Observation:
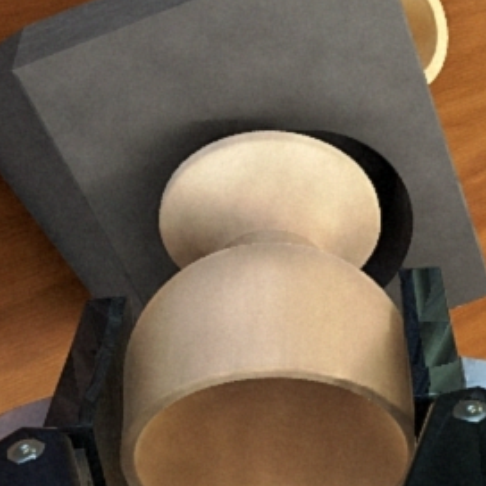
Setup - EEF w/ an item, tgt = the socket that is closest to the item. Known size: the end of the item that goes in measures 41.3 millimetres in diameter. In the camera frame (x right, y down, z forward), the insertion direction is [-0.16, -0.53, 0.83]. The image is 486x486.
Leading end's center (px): (270, 213)
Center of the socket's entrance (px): (303, 232)
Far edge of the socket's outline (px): (321, 322)
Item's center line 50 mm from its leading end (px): (273, 425)
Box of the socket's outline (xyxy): [191, 130, 413, 323]
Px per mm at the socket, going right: 5.0
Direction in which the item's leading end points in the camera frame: [-0.07, -0.73, 0.68]
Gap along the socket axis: 6.7 mm
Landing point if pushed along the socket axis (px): (267, 196)
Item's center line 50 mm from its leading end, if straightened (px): (299, 369)
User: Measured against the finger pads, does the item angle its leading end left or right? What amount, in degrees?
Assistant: 0°
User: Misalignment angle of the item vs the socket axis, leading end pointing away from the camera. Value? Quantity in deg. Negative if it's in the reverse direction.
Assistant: -13
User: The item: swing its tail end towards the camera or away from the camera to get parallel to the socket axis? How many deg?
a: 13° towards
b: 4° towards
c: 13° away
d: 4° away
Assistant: a
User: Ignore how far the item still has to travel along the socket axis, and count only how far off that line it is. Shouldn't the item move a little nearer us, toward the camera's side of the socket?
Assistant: No
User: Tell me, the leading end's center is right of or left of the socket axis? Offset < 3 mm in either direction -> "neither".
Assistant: Left
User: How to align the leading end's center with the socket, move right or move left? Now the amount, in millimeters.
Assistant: Right, 5.5 mm
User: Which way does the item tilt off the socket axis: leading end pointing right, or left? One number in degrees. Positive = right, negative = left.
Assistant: 7
